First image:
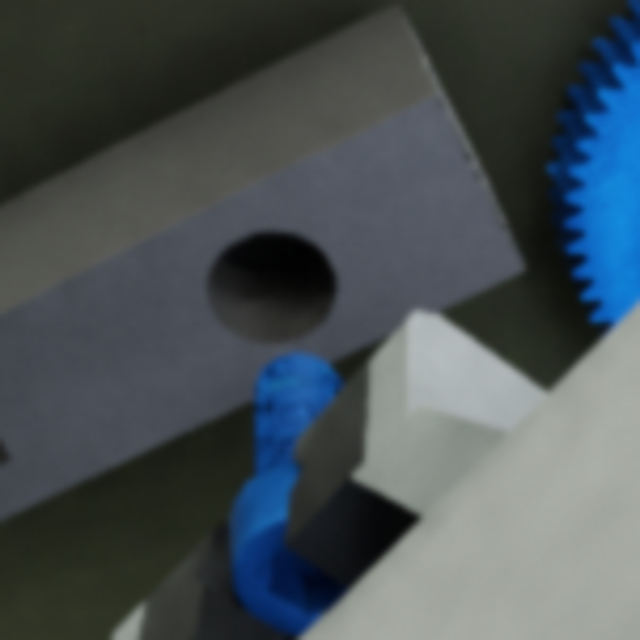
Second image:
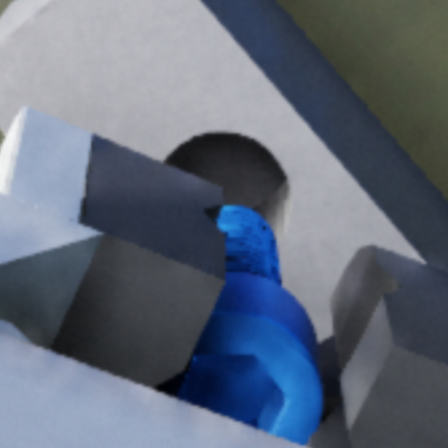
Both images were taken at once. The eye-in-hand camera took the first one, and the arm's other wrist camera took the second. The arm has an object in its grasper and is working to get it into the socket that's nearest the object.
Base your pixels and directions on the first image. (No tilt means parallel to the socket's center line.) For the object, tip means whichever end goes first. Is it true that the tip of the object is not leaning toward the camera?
No
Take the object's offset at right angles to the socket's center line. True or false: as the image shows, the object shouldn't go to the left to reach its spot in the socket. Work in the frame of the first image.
False
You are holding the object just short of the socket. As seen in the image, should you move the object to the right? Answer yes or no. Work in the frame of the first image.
No
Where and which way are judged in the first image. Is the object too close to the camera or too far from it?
Too far
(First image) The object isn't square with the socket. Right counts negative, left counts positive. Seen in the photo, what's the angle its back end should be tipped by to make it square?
-2.0°
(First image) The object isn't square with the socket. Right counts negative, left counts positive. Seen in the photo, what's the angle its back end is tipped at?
2.0°
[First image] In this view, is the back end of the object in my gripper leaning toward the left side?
Yes
